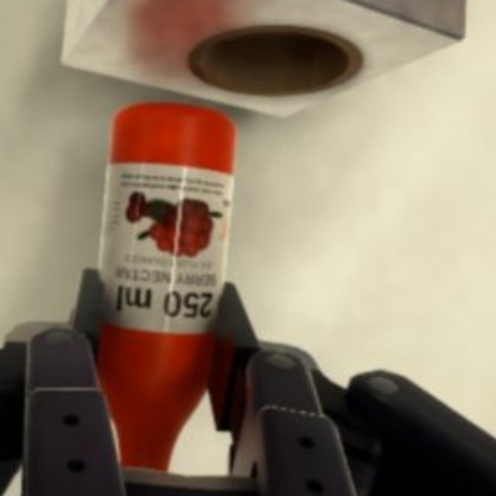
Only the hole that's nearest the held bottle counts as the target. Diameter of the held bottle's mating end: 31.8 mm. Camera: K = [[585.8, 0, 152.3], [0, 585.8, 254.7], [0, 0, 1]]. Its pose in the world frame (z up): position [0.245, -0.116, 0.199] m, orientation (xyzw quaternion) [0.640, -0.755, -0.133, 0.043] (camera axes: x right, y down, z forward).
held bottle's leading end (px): (175, 114)
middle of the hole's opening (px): (272, 65)
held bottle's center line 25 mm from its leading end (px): (166, 212)
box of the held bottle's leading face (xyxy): [116, 99, 235, 126]
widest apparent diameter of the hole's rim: 149 px
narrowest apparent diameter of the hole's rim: 60 px
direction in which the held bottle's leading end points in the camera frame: [0.09, -1.00, -0.03]
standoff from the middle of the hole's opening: 8.3 mm
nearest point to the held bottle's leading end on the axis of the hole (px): (270, 101)
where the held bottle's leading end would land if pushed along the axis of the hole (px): (178, 82)
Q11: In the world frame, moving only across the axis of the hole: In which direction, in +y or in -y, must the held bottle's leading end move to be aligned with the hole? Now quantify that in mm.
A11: 22.7 mm -y
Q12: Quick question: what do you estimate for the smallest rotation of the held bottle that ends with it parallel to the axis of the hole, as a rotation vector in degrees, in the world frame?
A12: [2, 6, 1]
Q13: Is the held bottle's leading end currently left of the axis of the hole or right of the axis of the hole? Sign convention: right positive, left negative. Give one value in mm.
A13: -22.4
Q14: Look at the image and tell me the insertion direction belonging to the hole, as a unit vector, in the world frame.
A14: [0.92, -0.21, -0.34]
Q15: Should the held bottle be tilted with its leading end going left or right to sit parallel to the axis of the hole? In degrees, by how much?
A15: 1° left
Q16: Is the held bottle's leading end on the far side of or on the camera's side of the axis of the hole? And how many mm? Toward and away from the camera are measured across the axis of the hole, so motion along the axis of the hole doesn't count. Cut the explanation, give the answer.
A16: 12.6 mm to the far side
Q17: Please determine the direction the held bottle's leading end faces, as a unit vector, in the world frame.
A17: [0.94, -0.23, -0.24]
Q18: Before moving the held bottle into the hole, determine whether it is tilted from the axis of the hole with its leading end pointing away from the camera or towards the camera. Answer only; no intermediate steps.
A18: towards
